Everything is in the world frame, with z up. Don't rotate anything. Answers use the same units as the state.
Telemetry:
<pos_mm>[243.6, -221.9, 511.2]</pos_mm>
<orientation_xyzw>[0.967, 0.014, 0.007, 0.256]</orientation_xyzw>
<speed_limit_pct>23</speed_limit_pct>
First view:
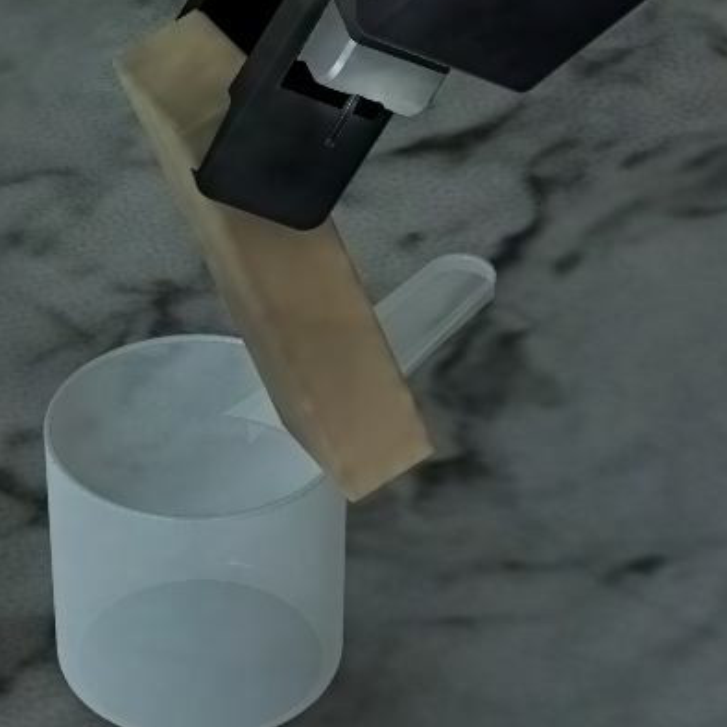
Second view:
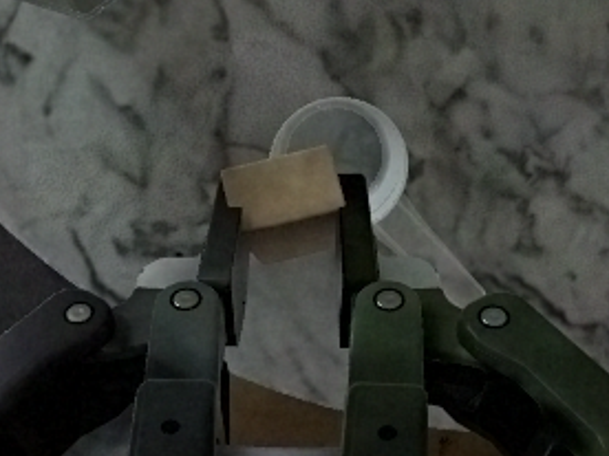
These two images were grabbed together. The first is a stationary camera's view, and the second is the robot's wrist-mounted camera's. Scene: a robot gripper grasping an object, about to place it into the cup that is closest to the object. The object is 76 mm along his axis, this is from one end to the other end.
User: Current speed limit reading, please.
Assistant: 23%
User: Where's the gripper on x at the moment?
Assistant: 243.6 mm
